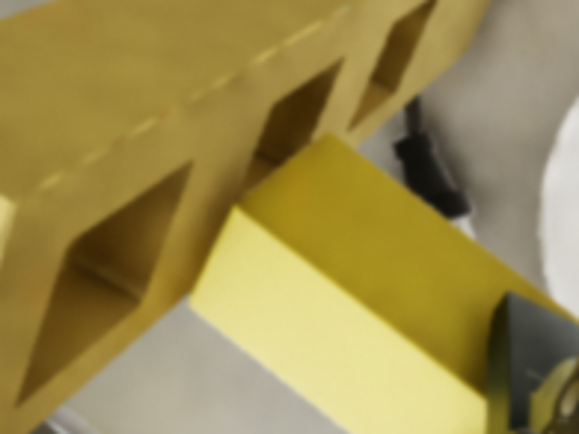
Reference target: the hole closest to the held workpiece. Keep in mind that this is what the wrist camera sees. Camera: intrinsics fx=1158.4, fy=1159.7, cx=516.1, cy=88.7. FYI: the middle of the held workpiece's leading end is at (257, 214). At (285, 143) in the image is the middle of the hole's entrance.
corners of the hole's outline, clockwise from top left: (272, 104), (346, 54), (295, 176), (219, 240)
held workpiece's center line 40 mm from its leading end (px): (442, 357)
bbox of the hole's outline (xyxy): [219, 54, 346, 240]
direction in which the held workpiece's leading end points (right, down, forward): [-0.80, -0.59, 0.11]
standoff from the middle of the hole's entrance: 3.5 mm
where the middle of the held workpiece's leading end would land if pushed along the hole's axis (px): (240, 204)
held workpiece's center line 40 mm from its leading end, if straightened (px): (459, 330)
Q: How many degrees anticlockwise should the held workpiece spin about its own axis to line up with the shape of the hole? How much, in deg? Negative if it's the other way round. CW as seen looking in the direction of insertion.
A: -9
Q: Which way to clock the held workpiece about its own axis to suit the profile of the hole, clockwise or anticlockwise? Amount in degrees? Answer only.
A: clockwise, 9°
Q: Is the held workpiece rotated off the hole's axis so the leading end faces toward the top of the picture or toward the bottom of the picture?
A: up
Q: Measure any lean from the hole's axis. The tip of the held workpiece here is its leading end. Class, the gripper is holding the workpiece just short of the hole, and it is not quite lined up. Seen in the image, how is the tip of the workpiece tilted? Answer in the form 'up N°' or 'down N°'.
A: up 7°
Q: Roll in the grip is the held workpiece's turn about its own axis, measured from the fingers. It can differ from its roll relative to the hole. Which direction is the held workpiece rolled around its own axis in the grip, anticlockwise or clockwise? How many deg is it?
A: anticlockwise, 14°
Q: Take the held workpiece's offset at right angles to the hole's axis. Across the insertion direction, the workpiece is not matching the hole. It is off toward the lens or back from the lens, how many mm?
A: Toward the lens, 4.6 mm.
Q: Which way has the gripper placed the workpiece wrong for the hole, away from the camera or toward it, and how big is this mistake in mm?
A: Toward the camera, 4.6 mm.
